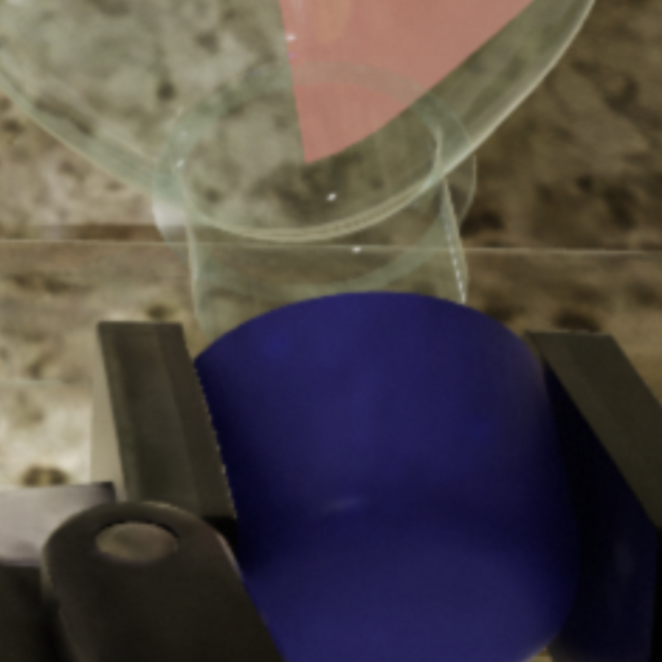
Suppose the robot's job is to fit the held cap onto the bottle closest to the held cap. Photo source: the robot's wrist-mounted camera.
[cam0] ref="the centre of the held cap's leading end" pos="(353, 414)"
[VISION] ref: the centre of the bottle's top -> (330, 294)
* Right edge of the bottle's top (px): (469, 273)
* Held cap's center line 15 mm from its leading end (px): (378, 568)
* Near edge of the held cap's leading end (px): (333, 290)
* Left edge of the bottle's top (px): (193, 314)
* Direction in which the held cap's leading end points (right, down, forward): [0.01, -0.68, 0.73]
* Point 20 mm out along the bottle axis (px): (358, 464)
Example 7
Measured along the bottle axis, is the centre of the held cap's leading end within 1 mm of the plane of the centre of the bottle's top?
No
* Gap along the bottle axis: 21.1 mm
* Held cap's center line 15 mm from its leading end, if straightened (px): (378, 565)
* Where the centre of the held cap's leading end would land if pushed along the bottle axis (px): (323, 234)
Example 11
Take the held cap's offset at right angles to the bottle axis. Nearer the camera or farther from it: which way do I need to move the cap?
Farther from it.
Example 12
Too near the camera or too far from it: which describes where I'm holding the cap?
Too near the camera.
